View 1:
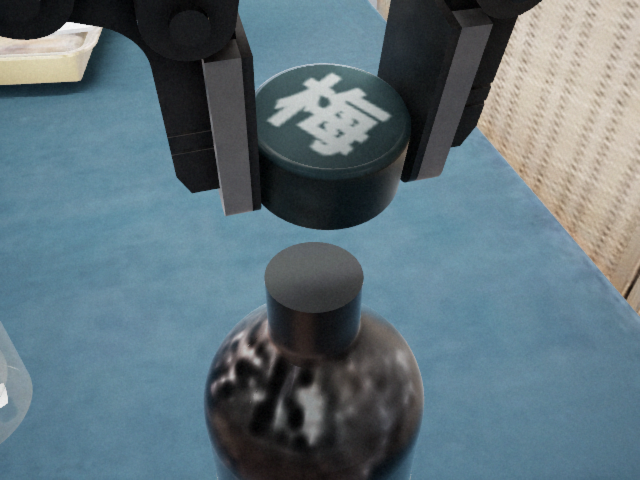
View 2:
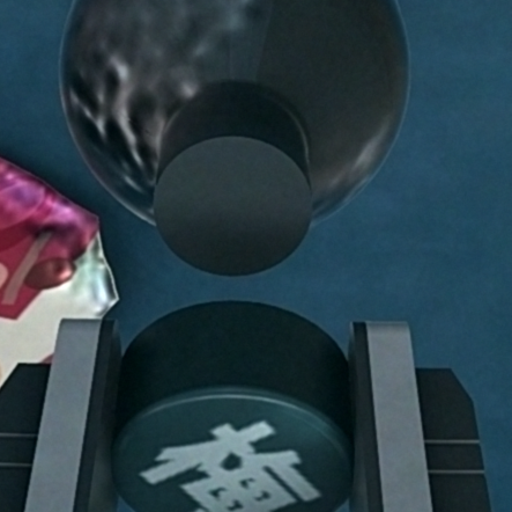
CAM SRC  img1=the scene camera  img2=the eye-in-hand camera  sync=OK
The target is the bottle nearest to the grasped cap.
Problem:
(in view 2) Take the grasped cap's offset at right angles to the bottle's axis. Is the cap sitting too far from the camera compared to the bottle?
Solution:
Yes
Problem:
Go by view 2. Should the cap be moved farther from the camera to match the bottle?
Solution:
No
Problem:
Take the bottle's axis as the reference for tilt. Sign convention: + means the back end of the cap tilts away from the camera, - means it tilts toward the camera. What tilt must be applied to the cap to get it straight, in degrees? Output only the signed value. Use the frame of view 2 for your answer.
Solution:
-12
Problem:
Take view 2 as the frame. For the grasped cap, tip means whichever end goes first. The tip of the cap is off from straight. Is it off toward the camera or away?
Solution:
toward
